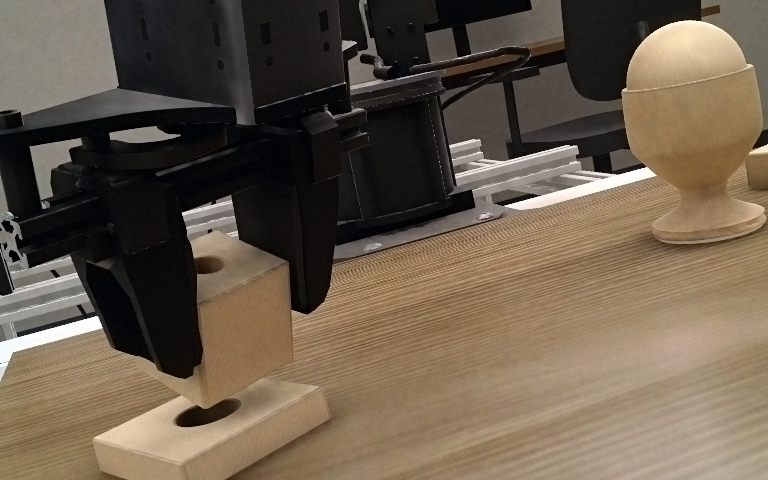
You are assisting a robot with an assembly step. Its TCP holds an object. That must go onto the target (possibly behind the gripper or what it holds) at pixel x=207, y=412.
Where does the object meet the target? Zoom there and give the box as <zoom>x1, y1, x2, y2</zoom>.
<zoom>40, 70, 450, 480</zoom>
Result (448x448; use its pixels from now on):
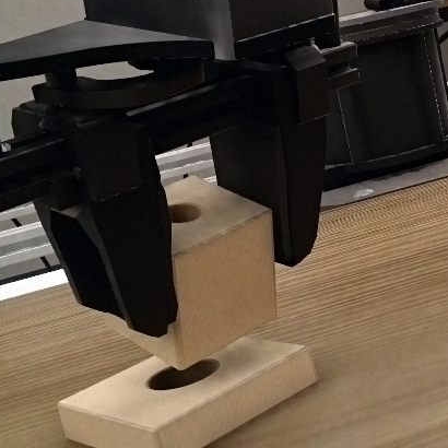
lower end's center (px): (192, 320)
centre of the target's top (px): (182, 373)
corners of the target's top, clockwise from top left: (53, 403), (205, 329), (311, 344), (152, 430)
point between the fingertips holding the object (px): (206, 288)
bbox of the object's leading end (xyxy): [103, 275, 280, 372]
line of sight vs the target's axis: 72 deg
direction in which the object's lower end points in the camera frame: [0.00, 0.90, 0.43]
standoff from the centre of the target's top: 11.2 mm
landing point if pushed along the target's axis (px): (203, 363)
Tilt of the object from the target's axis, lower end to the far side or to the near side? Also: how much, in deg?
far side, 17 deg
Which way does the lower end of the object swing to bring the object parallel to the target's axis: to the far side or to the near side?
near side
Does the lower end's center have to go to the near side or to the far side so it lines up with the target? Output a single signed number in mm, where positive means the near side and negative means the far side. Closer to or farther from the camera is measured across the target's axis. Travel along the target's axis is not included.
3.5
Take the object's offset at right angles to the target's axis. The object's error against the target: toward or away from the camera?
Away
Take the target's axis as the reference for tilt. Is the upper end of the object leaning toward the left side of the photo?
No
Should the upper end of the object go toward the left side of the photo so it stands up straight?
Yes
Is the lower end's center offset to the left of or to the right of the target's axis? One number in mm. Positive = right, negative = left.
5.5
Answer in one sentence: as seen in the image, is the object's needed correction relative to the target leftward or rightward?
Its needed correction is leftward.
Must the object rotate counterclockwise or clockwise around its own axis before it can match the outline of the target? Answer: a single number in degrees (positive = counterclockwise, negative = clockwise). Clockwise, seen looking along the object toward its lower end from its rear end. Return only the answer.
-1
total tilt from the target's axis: 19 deg
